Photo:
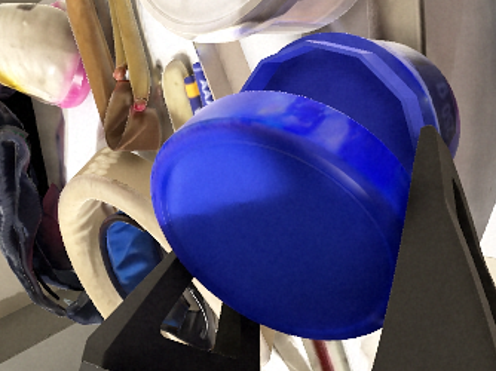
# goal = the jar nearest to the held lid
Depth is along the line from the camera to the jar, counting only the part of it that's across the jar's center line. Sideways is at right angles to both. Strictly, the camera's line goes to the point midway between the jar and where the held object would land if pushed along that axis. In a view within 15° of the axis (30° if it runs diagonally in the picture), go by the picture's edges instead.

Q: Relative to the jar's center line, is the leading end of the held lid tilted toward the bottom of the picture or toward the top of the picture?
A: Up

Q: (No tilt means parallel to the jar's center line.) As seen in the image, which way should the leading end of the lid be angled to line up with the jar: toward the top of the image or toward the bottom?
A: bottom

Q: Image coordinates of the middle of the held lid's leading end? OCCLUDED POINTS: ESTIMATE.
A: (289, 217)

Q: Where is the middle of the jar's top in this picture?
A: (313, 152)

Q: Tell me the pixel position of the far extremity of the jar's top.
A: (244, 192)

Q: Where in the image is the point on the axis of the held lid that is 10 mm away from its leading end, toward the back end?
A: (274, 241)

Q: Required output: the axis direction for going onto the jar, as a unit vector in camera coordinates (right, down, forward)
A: [0.63, -0.32, 0.71]

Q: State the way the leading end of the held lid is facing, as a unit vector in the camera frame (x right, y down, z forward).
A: [0.47, -0.61, 0.64]

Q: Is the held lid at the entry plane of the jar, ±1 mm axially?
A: No

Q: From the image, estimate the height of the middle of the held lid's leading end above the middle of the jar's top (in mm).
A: 21.6 mm

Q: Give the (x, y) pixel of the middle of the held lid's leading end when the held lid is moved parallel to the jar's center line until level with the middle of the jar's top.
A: (326, 194)
